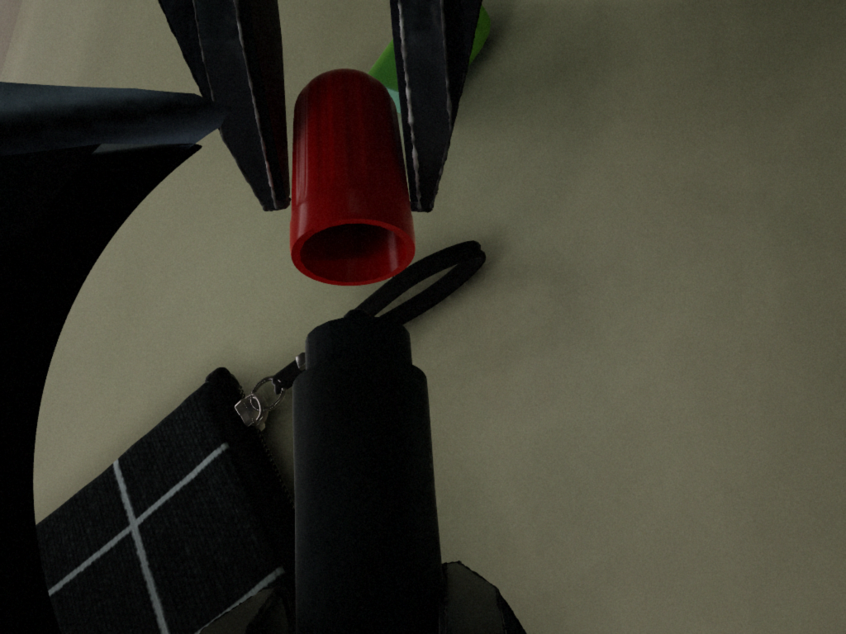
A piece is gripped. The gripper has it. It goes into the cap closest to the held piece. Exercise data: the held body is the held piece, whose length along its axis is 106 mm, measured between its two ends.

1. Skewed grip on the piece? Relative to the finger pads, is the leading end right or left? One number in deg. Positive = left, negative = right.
-1
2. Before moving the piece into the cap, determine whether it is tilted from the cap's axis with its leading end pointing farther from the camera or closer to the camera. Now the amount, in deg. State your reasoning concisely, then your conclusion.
If it were straight, the piece would be seen about 61° from end-on
It's seen about 61° from end-on
Its rear end leans 61 - 61 = 0°
=> 0°
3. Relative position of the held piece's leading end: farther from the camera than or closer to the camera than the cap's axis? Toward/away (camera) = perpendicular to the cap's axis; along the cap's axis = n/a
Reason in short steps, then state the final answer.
Leading end at (356, 310), cap at (353, 254)
Gap along the axis ≈ 11.0 mm
Pushed straight in, it lands at (352, 248)
Its miss has a component of 5.7 px closer to the camera
Scale that way ≈ 3.55 px/mm
Offset = 5.7 / 3.55 = 1.6 mm
=> Closer
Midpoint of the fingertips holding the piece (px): (377, 577)
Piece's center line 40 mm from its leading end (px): (369, 587)
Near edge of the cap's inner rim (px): (351, 223)
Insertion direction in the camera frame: [-0.09, -0.87, 0.48]
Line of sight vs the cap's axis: 57°
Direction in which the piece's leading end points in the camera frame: [-0.08, -0.88, 0.48]
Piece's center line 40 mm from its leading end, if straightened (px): (372, 587)
